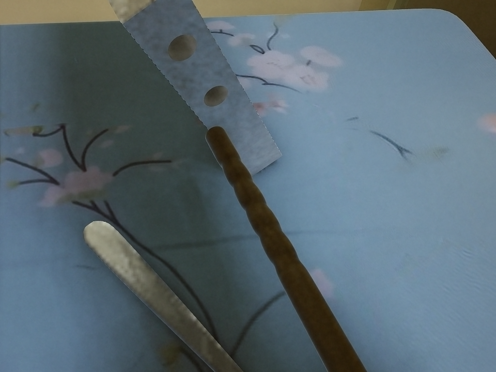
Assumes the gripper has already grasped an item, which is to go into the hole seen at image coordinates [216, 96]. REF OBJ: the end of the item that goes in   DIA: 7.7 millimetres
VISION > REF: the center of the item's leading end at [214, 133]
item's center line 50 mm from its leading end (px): [268, 230]
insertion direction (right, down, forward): [-0.46, -0.74, 0.49]
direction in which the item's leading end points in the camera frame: [-0.36, -0.64, 0.68]
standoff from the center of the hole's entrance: 8.9 mm
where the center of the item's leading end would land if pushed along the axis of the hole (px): [204, 117]
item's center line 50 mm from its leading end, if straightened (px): [283, 243]
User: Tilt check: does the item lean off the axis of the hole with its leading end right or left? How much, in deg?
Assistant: right, 2°
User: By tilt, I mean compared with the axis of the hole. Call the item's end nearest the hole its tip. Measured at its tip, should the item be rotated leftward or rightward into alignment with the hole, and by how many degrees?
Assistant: Leftward, 2°
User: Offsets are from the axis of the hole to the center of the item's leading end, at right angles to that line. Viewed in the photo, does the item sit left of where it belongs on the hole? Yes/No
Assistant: Yes
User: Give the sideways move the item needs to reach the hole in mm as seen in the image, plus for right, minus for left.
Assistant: +7.8 mm
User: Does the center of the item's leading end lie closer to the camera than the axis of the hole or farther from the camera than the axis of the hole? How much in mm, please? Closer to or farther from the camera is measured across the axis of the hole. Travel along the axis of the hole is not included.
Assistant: farther, 6.6 mm
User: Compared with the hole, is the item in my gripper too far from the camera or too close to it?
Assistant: It's too far from the camera.
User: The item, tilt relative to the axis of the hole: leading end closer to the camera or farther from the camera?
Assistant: farther
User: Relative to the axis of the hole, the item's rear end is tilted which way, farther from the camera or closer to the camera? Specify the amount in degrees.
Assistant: closer, 13°
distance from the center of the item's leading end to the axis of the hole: 10.2 mm
